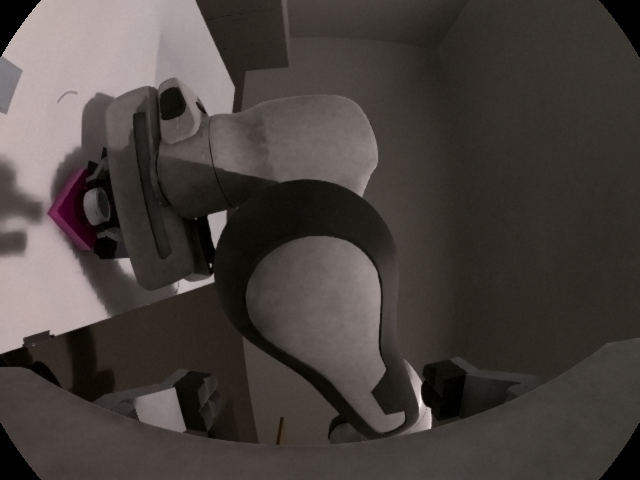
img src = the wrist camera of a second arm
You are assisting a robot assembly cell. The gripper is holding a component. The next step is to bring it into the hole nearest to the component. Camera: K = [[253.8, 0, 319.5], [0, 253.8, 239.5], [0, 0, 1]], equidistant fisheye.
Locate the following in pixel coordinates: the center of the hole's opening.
(87, 206)
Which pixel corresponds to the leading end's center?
(90, 209)
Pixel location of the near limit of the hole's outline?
(73, 208)
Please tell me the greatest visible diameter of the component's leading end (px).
33
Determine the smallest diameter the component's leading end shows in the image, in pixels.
12
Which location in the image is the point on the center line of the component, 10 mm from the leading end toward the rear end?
(97, 206)
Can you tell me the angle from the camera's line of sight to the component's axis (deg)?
66.2
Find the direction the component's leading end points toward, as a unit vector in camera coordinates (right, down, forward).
[-0.87, 0.27, -0.41]
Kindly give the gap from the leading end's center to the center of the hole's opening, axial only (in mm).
8
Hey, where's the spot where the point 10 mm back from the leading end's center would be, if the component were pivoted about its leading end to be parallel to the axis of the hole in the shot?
(95, 208)
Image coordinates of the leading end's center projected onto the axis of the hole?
(90, 205)
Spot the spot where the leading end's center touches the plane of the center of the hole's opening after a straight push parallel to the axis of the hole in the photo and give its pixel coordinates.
(86, 209)
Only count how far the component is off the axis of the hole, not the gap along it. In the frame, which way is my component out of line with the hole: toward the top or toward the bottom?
bottom
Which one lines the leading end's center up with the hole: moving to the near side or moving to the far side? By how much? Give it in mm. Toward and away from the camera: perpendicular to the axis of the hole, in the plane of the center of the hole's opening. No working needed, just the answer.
2 mm to the far side
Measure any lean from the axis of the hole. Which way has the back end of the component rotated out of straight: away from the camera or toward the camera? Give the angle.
Away from the camera, 25.4°
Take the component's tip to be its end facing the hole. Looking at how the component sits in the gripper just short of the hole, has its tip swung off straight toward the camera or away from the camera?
Its tip has swung 25.4° toward the camera.
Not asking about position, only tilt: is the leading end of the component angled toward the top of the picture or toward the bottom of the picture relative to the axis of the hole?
Down
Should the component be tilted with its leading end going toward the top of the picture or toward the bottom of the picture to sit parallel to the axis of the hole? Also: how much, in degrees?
9.2 deg up
